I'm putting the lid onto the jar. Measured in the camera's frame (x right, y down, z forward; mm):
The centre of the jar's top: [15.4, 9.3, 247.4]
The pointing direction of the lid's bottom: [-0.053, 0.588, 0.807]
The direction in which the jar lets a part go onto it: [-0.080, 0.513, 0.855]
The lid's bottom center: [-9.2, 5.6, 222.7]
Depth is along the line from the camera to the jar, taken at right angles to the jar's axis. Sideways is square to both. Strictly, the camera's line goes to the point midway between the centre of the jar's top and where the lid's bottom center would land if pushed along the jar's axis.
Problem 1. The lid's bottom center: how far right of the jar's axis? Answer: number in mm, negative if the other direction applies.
-24.4

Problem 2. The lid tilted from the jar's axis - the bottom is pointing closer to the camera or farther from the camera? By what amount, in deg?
Closer, 5 degrees

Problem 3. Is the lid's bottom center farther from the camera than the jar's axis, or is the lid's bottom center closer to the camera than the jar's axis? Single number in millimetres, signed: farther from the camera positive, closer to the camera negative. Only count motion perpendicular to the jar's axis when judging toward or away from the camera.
-13.8

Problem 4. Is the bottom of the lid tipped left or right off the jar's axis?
Right
